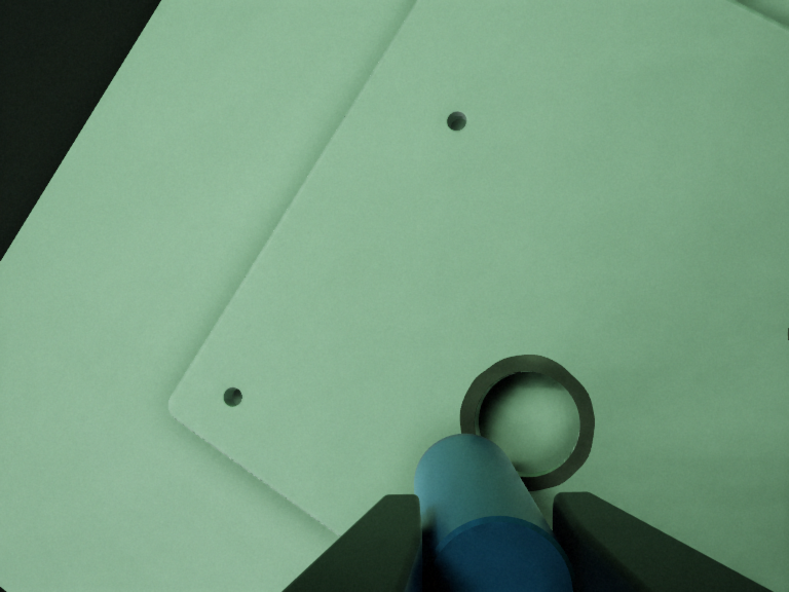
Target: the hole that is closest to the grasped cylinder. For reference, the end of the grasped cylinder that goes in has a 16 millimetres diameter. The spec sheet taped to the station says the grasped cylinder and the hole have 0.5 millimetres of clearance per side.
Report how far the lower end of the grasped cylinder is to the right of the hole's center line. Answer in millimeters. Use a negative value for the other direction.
-10

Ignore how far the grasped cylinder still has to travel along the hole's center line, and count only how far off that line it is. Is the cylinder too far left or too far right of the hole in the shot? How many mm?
Left, 10 mm

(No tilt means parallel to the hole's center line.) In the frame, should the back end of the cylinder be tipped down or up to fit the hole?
up

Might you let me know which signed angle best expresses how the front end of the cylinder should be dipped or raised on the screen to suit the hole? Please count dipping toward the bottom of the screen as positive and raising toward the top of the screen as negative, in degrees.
+7°

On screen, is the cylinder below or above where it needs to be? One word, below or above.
below
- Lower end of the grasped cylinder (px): (464, 483)
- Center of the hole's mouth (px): (526, 424)
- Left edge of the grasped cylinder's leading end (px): (413, 484)
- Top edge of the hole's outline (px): (525, 370)
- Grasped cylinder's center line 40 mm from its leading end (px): (489, 563)
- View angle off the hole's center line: 4 degrees
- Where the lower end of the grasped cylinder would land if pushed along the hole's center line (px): (468, 479)
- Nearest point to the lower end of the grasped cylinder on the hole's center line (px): (524, 425)
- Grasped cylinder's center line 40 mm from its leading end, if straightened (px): (424, 521)
